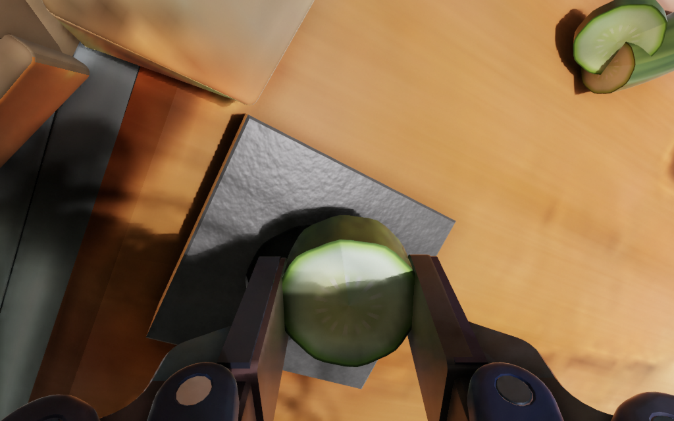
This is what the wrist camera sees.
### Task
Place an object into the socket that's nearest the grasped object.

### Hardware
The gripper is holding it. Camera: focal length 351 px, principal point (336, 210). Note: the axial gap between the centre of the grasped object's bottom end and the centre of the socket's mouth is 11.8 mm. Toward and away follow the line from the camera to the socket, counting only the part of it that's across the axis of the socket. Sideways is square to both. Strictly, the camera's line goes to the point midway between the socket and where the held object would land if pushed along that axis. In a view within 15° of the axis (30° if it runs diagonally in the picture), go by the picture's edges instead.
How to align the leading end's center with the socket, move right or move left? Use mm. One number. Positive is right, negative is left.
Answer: -12.2
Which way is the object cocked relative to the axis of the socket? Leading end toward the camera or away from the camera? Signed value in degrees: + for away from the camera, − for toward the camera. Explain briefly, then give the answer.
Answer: Leading end at (347, 270)
10 mm back along its center line: (348, 286)
If it were straight, that would be at (358, 286)
The difference has a component of 3.8 px toward the camera
At about 3.09 px/mm, that's 3.8 / 3.09 = 1.2 mm
Its back end leans asin(1.2 / 10) = 7° that way, so its leading end points away from the camera
Answer: 7
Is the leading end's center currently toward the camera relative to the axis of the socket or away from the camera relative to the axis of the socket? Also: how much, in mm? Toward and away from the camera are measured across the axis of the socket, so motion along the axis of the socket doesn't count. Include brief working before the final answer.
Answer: Leading end at (347, 270), socket at (308, 281)
Gap along the axis ≈ 11.8 mm
Pushed straight in, it lands at (336, 255)
Its miss has a component of 8.2 px toward the camera
Scale that way ≈ 2.65 px/mm
Offset = 8.2 / 2.65 = 3.1 mm
Answer: 3.1 mm toward
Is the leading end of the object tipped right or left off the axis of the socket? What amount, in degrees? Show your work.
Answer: Leading end at (347, 270)
10 mm back along its center line: (348, 286)
If it were straight, that would be at (358, 286)
The difference has a component of 9.2 px left
At about 3.63 px/mm, that's 9.2 / 3.63 = 2.5 mm
Its back end leans asin(2.5 / 10) = 14° that way, so its leading end points right
Answer: 14 deg right
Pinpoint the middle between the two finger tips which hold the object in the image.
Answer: (347, 282)
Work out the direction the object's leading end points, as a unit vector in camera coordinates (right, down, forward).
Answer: [0.01, -0.28, 0.96]
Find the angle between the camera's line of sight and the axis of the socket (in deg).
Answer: 30
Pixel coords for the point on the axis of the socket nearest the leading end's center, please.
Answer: (316, 298)
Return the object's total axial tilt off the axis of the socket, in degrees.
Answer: 16
